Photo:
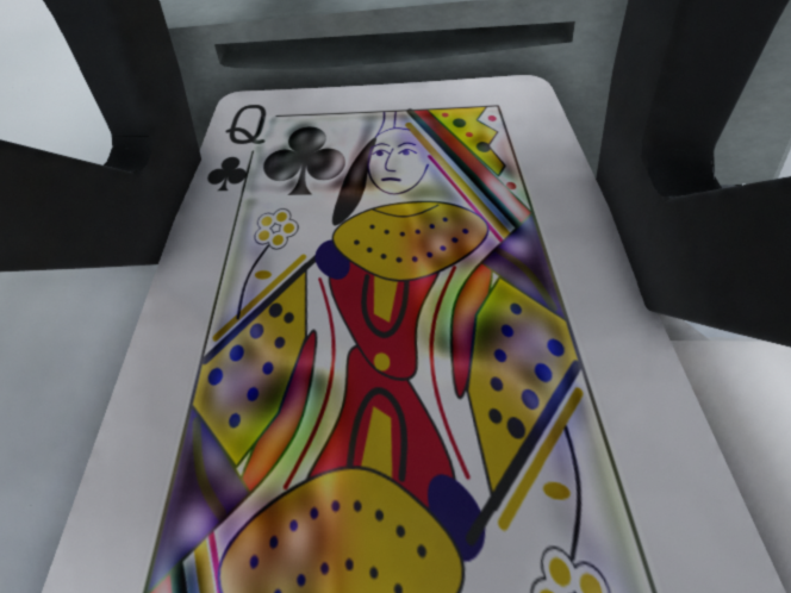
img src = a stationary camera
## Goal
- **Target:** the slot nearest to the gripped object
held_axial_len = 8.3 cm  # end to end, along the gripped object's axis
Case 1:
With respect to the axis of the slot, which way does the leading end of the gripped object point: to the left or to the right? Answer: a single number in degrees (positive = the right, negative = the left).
+1
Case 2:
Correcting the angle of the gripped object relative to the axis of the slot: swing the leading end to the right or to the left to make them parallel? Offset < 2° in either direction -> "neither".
neither
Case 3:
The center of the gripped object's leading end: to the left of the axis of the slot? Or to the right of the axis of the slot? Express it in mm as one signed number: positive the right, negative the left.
-2.4
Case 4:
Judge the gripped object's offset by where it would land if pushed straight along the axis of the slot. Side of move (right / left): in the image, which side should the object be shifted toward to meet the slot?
Right
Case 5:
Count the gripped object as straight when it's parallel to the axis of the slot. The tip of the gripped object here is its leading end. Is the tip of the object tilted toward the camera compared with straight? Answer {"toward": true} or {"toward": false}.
{"toward": true}
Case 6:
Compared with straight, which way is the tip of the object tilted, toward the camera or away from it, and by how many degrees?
Toward the camera, 7°
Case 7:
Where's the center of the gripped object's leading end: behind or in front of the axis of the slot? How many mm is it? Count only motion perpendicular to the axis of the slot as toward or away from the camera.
Behind, 4.8 mm
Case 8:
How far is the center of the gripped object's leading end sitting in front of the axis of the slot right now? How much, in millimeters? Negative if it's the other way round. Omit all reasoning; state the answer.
-4.8
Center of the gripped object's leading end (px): [374, 84]
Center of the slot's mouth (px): [386, 49]
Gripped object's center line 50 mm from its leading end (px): [385, 478]
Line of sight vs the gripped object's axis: 42°
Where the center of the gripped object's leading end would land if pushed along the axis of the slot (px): [374, 73]
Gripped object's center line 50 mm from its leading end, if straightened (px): [391, 452]
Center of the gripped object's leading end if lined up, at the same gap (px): [387, 59]
